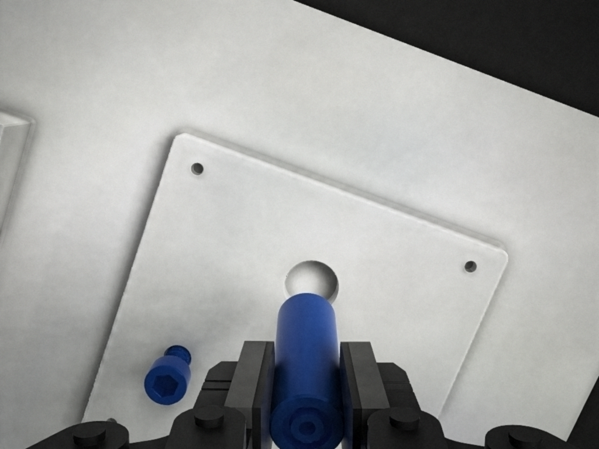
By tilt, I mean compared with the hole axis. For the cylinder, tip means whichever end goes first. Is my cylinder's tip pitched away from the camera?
No.

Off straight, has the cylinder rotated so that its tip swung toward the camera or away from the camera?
Toward the camera

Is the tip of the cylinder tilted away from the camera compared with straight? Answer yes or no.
no

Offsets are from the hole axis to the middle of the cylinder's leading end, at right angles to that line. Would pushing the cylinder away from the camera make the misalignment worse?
Yes

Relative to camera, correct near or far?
Near

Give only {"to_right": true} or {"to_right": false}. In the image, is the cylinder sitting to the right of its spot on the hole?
{"to_right": false}

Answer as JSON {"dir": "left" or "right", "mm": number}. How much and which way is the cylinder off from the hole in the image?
{"dir": "left", "mm": 1.6}
